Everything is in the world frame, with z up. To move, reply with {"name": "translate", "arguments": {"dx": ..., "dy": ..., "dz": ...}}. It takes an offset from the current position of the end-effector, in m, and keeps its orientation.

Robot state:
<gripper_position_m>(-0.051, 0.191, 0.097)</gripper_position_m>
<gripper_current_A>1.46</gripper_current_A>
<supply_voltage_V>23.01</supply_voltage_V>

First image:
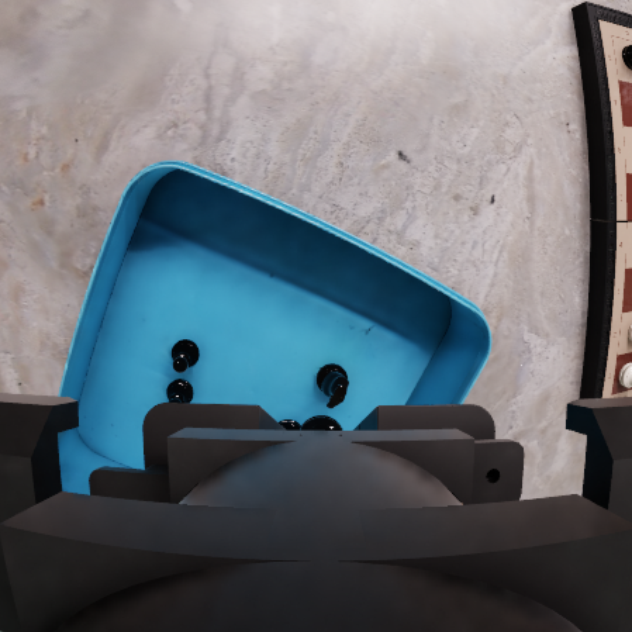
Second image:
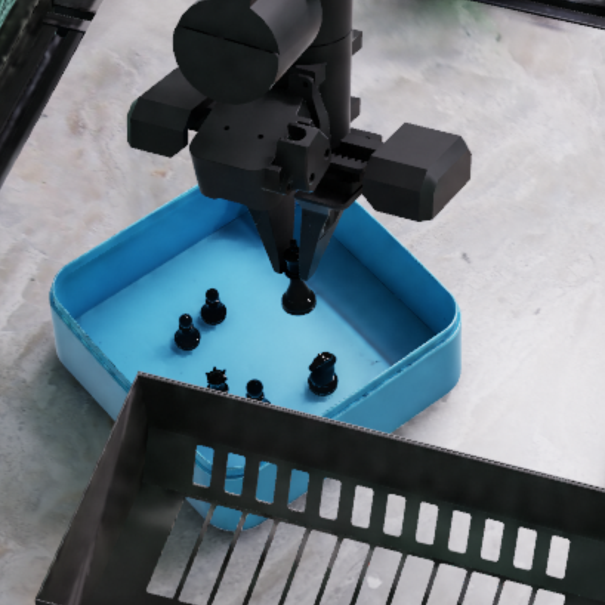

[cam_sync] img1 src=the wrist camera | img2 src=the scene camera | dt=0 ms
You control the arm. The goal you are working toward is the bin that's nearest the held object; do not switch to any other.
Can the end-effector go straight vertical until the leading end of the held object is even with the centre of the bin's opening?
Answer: {"name": "translate", "arguments": {"dx": 0.000, "dy": 0.000, "dz": -0.011}}
